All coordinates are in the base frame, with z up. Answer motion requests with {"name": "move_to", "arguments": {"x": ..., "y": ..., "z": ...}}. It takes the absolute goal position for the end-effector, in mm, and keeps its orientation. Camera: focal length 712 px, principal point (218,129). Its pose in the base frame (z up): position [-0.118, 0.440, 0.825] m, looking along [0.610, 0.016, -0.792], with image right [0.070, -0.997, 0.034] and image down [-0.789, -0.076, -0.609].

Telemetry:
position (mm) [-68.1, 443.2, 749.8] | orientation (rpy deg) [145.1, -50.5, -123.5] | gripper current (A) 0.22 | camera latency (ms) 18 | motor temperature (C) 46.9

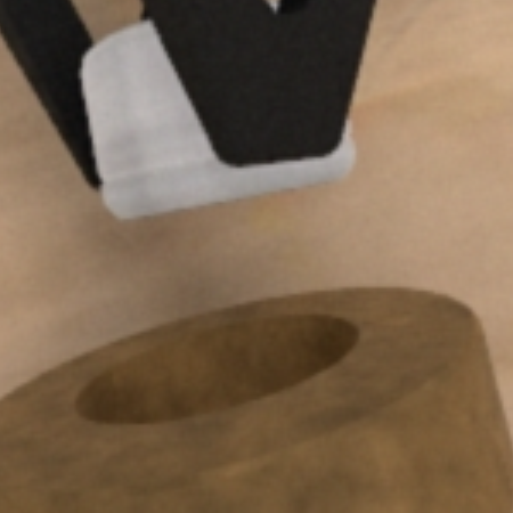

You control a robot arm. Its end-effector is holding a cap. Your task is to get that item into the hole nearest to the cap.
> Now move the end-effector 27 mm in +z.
{"name": "move_to", "arguments": {"x": -68.1, "y": 443.2, "z": 776.8}}
